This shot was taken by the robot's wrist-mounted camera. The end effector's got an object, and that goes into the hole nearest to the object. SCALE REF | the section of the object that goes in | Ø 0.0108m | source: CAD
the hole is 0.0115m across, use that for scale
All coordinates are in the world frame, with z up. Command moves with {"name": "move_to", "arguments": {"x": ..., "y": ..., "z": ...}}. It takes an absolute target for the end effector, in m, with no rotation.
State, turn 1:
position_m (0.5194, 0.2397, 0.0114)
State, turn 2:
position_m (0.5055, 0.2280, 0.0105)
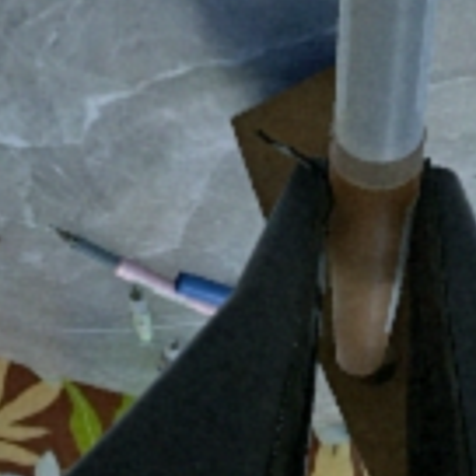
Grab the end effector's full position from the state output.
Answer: (0.5055, 0.2280, 0.0105)
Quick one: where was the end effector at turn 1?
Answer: (0.5194, 0.2397, 0.0114)
